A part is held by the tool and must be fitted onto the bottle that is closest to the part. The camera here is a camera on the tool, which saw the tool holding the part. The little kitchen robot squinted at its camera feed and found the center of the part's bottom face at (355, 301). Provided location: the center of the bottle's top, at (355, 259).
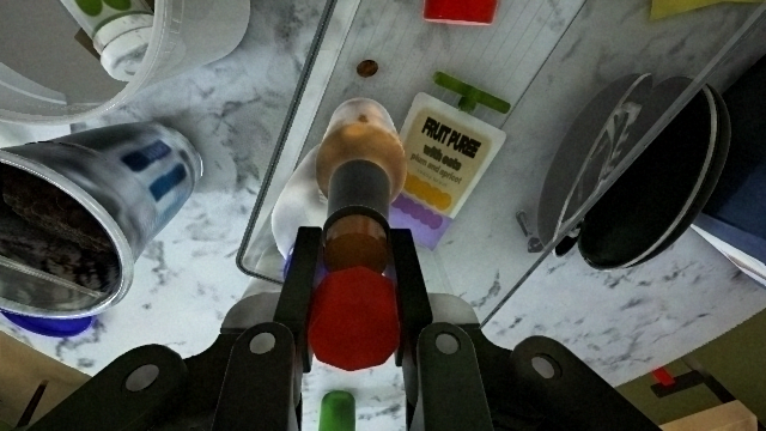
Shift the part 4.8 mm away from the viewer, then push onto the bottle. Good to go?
Not yet. That move goes the wrong way. Swing the part's rear end 4° away from the viewer, pivoting on its leading end. Shift the part 4.8 mm toward the viewer. Then slide it straight on.
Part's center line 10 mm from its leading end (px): (355, 328)
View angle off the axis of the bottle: 37°
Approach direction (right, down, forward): [-0.06, -0.49, 0.87]
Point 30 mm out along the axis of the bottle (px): (353, 340)
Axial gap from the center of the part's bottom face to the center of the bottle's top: 12.9 mm
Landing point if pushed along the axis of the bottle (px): (356, 272)
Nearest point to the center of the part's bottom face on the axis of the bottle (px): (355, 288)
